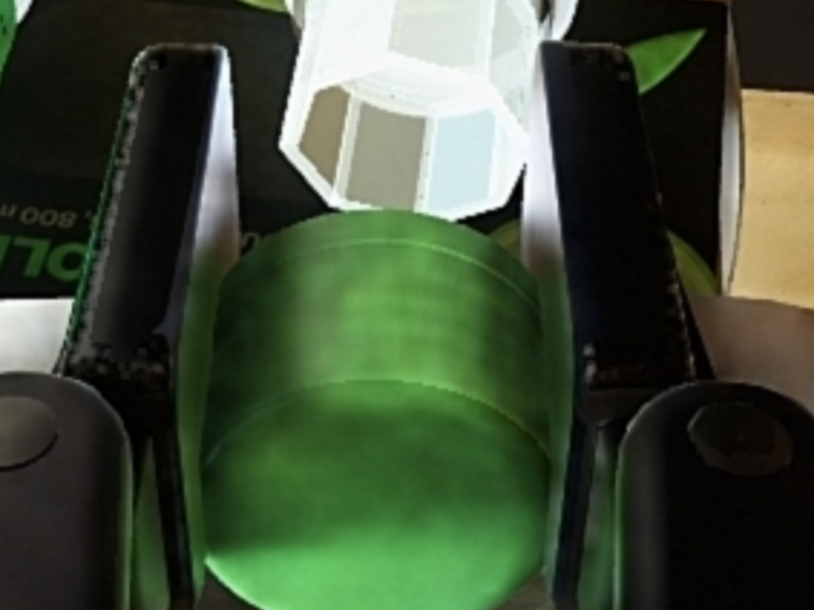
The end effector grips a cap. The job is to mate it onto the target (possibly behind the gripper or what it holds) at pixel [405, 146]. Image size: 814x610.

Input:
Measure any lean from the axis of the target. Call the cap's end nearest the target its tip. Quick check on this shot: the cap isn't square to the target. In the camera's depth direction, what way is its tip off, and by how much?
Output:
Away from the camera, 13°
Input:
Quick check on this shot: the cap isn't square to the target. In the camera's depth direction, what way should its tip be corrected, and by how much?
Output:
Toward the camera, 13°
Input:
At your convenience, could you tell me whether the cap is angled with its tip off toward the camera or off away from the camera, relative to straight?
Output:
Away
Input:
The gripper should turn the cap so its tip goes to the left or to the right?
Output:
So the tip goes to the right.
